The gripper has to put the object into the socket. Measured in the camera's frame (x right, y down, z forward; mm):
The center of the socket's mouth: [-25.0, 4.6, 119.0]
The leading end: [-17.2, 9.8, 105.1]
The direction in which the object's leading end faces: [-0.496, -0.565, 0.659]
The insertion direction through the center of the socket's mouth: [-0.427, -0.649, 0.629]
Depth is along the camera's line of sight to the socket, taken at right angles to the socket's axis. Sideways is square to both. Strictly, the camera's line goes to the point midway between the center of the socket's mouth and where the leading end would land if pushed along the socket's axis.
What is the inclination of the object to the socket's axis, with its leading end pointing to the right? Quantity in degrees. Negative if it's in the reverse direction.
-5
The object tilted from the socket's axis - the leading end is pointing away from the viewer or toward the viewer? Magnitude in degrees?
Away, 4 deg
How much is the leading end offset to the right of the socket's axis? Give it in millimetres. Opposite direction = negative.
+2.2
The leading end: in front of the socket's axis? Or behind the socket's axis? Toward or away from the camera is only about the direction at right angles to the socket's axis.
In front
